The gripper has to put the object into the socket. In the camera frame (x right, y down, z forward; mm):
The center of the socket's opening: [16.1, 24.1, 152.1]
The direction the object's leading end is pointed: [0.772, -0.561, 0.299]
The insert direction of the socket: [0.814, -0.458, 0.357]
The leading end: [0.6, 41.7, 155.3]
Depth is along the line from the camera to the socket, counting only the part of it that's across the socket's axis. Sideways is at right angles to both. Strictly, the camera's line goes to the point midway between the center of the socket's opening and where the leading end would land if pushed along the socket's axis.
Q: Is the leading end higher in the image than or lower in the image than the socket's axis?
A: Lower
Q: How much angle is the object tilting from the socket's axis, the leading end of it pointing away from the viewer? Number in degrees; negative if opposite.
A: -5
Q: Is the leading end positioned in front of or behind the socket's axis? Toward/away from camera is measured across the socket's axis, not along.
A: Behind
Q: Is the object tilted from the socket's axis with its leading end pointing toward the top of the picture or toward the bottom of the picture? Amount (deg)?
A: Up, 5°
